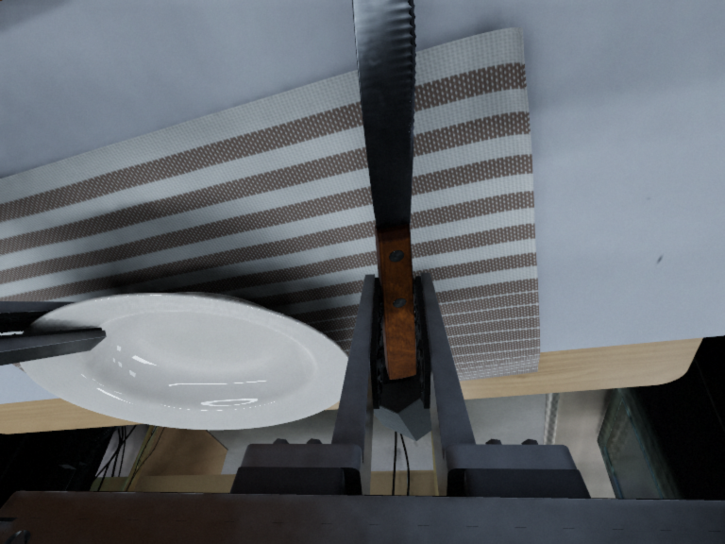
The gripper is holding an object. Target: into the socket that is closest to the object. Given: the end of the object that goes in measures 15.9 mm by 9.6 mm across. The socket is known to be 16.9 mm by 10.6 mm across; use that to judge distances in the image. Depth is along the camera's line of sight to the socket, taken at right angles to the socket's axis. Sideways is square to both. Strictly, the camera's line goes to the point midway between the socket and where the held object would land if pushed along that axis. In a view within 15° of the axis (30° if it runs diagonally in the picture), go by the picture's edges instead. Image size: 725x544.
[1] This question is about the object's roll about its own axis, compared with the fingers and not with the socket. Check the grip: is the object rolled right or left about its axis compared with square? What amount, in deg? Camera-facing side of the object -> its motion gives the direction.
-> right, 12 degrees

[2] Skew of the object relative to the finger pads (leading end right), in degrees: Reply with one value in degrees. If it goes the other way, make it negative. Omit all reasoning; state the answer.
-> 1

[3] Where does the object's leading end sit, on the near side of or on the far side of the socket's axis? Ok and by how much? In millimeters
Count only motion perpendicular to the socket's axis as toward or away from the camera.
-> near side, 3 mm

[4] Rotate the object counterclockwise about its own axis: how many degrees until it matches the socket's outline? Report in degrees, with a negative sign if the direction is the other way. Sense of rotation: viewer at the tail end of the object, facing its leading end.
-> -13

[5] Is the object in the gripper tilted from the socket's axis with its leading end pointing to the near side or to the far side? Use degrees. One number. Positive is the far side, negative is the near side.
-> 7

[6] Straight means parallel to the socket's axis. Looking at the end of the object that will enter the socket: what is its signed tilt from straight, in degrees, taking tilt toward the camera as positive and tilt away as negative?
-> -7°

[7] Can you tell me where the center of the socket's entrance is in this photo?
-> (397,373)

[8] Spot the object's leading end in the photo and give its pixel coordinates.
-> (402,370)

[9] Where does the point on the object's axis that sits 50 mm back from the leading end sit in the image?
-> (398,310)

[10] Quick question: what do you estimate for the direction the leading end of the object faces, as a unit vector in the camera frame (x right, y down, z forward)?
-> [0.10, 0.70, 0.71]

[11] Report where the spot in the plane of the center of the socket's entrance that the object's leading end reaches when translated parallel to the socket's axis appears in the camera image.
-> (405,375)
